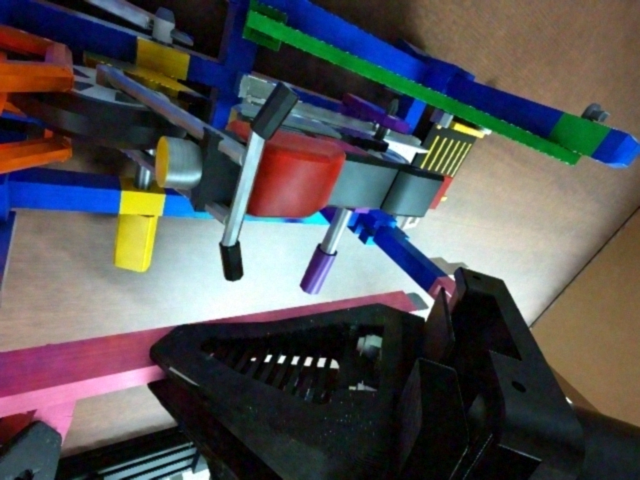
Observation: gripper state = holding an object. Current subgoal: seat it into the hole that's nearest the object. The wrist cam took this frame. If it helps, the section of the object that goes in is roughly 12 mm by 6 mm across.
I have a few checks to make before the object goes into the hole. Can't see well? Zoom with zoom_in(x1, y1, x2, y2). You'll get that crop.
zoom_in(390, 260, 490, 360)
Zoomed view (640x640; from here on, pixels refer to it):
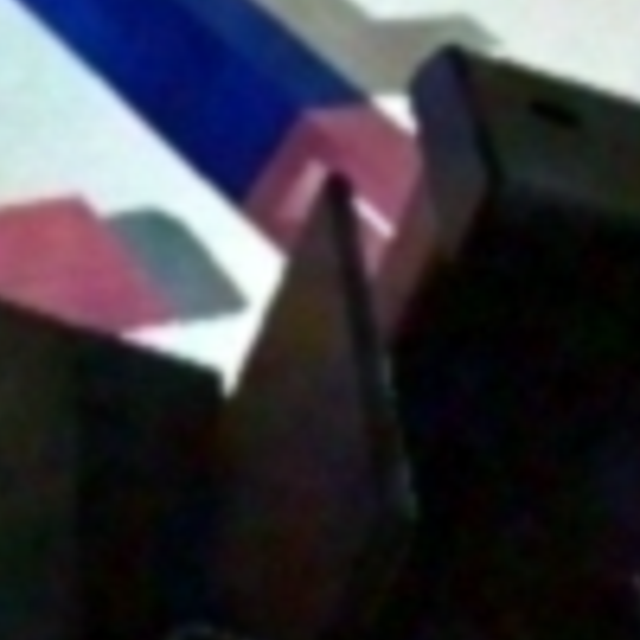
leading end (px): (209, 274)
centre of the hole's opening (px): (366, 252)
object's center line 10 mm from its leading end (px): (130, 289)
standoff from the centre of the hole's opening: 8.1 mm
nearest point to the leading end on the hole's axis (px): (310, 261)
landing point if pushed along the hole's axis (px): (265, 265)
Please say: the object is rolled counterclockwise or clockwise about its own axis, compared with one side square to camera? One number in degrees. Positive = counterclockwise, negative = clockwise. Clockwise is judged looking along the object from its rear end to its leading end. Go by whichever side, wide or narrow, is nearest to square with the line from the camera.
32
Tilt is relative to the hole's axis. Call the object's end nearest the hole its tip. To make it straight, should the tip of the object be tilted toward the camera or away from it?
The tip should be tilted 3° away from the camera.
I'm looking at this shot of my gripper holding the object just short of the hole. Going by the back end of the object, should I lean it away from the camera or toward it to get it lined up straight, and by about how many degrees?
Toward the camera, 3°
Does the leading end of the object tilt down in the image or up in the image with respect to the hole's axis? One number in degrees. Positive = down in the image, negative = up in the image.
-2
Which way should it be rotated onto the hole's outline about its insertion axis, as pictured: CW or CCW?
CCW
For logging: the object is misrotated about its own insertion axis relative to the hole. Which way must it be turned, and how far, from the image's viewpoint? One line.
counterclockwise 6 degrees
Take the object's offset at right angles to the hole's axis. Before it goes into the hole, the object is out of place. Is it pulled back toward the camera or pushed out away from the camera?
Pushed out
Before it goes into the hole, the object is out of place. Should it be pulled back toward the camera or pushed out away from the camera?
Pulled back
